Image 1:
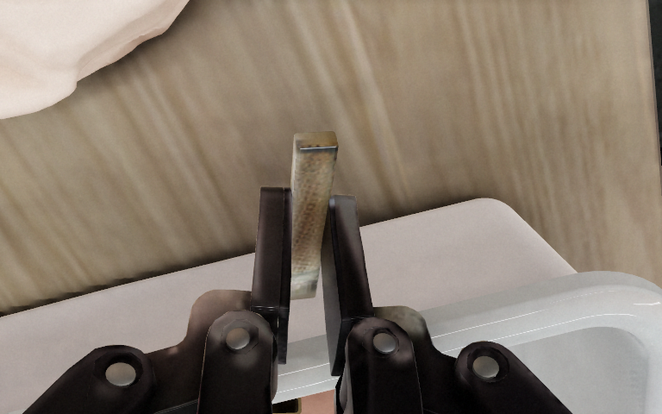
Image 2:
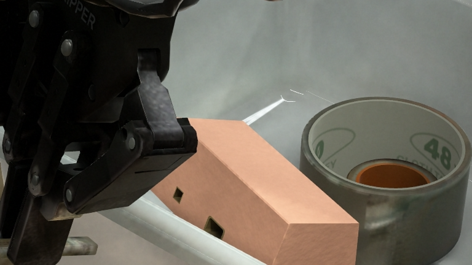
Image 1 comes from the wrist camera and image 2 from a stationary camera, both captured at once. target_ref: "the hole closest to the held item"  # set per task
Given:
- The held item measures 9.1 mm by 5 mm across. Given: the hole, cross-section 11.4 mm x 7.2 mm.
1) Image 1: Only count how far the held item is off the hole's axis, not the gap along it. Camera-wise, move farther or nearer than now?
Nearer
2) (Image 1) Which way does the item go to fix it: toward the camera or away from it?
Toward the camera, 8.9 mm.
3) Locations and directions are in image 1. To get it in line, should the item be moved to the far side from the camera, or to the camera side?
To the camera side, 8.9 mm.
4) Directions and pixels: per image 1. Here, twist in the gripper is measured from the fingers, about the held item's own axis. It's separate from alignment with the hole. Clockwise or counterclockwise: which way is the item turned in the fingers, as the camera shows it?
counterclockwise
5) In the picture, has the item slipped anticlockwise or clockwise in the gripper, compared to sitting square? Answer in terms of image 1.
anticlockwise
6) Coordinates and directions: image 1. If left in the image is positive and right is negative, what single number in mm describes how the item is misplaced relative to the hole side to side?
-1.5 mm
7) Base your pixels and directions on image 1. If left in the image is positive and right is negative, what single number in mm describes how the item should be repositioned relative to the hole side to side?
+1.5 mm
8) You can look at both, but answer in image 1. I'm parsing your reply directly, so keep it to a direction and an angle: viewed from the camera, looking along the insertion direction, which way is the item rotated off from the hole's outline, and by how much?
counterclockwise 7°
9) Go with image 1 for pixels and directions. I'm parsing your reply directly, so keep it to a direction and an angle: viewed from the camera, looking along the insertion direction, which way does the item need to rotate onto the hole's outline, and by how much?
clockwise 7°
